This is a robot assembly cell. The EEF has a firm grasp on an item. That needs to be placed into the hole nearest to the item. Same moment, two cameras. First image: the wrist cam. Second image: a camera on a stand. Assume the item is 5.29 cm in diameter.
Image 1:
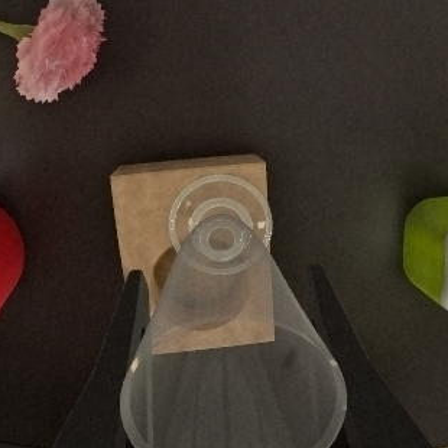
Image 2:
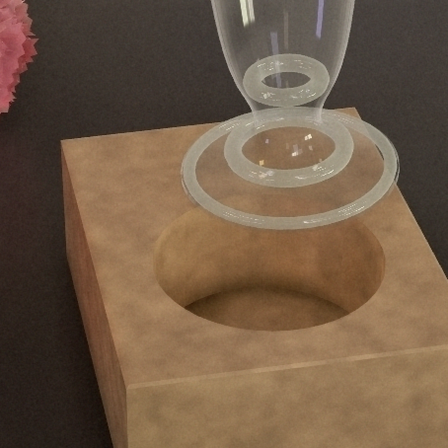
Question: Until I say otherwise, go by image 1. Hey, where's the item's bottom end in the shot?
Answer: (220, 225)
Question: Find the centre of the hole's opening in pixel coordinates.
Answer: (200, 285)
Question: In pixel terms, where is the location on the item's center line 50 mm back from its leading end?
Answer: (223, 258)
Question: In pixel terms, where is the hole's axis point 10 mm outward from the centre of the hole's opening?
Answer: (201, 293)
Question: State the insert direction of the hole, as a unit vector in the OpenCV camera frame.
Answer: [-0.19, -0.28, 0.94]
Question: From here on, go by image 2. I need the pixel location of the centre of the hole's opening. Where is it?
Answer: (267, 259)
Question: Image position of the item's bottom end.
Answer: (289, 171)
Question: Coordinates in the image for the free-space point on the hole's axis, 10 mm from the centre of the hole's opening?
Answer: (269, 223)
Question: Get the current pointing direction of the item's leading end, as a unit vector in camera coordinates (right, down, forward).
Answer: [0.10, 0.79, 0.60]
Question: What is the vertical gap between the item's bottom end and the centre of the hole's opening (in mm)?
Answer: 1.8 mm
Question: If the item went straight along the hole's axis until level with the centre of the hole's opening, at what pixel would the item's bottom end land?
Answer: (289, 177)
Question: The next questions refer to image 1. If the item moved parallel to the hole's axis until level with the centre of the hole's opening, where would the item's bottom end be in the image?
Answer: (220, 224)
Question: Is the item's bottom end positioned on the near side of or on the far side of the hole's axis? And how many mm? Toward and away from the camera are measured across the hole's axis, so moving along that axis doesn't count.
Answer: Near side, 31.2 mm
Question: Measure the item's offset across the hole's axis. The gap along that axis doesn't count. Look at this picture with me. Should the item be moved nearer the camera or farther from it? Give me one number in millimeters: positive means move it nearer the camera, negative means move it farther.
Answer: -31.2 mm
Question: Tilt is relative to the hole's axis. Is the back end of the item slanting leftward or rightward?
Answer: It slants leftward.
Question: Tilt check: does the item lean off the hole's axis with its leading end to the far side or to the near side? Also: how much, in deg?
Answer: Far side, 1 deg
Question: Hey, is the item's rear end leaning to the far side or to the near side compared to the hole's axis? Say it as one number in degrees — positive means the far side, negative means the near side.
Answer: -1
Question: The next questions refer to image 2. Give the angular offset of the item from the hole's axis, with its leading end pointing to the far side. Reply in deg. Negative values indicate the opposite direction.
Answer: 1
